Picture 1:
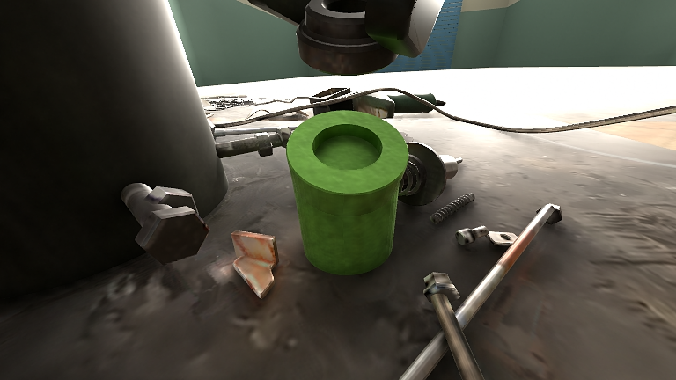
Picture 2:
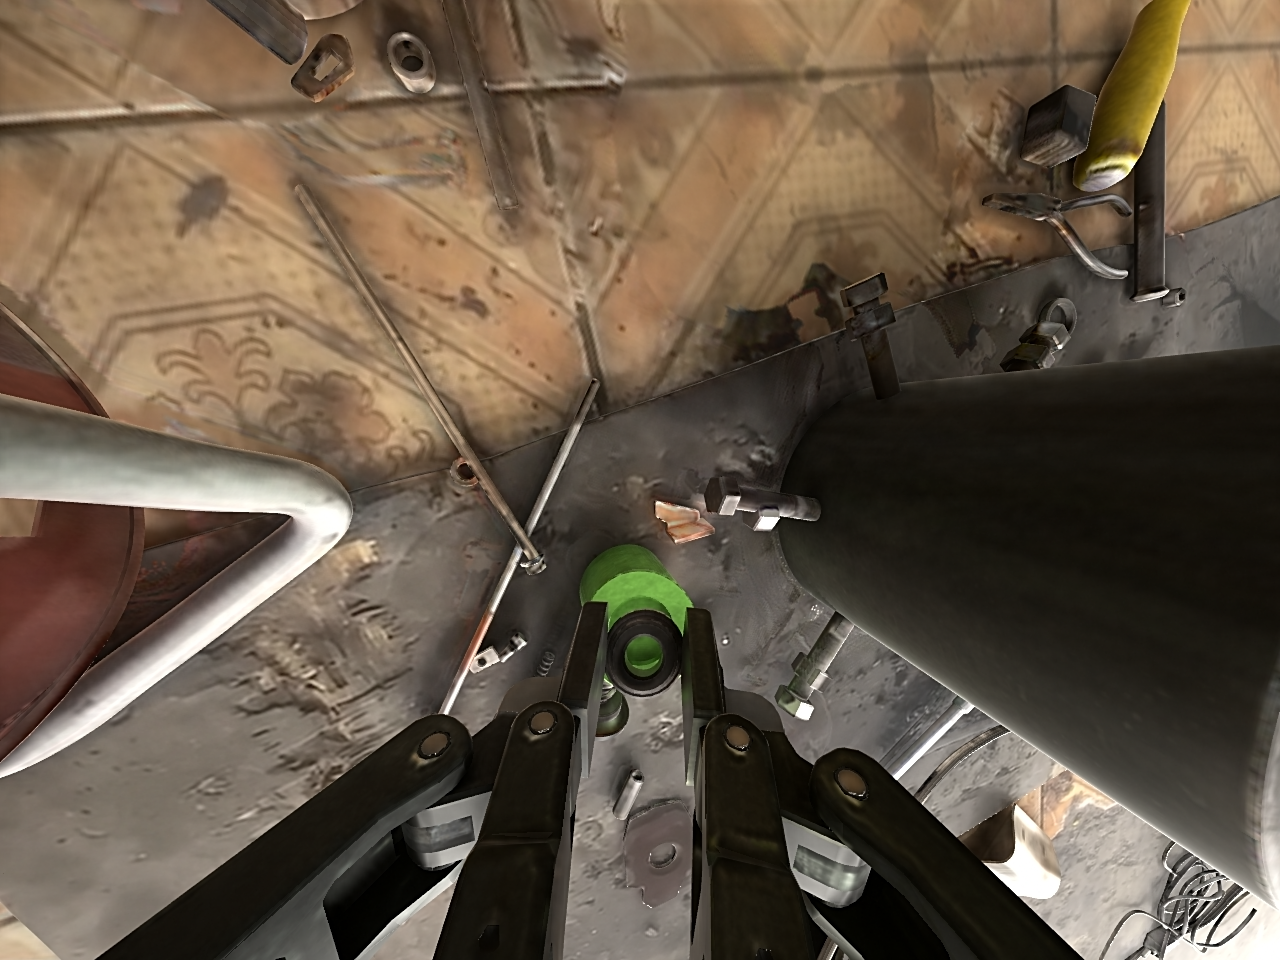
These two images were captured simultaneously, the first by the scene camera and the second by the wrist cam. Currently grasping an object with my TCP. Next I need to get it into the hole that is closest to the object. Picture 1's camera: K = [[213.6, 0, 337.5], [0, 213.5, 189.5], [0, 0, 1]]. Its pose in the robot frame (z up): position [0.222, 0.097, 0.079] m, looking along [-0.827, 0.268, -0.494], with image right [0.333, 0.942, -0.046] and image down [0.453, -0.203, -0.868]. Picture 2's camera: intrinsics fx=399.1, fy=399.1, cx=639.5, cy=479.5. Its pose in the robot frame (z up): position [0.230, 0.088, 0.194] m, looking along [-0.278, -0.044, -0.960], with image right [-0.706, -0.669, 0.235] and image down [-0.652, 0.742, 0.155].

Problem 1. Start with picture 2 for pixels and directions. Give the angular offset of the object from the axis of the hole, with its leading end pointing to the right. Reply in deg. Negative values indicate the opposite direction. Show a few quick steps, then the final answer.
Leading end at [643, 649]
10 mm back along its center line: [643, 656]
If it were straight, that would be at [643, 658]
The difference has a component of 0.1 px to the right
At about 3.46 px/mm, that's 0.1 / 3.46 = 0.0 mm
Its rear end leans asin(0.0 / 10) = 0° that way
Answer: 0
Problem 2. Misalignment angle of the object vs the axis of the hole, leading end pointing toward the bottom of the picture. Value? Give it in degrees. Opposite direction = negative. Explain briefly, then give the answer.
Leading end at [643, 649]
10 mm back along its center line: [643, 656]
If it were straight, that would be at [643, 658]
The difference has a component of 2.0 px toward the top of the picture
At about 3.67 px/mm, that's 2.0 / 3.67 = 0.5 mm
Its rear end leans asin(0.5 / 10) = 3° that way, so its leading end points toward the bottom of the picture
Answer: 3
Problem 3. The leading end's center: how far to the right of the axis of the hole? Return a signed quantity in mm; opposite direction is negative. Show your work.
Leading end at [643, 649], hole at [640, 630]
Gap along the axis ≈ 30.8 mm
Pushed straight in, it lands at [644, 630]
Its miss has a component of 4.4 px to the right
Scale that way ≈ 2.56 px/mm
Offset = 4.4 / 2.56 = 1.7 mm
Answer: 1.7
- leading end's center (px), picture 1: [348, 52]
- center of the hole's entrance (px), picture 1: [347, 144]
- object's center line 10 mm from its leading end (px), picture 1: [350, 3]
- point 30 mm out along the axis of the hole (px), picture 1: [354, 57]
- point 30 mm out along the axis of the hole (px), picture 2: [638, 649]
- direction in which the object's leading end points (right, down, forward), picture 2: [0.02, 0.23, 0.97]
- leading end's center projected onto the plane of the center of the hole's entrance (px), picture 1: [343, 143]
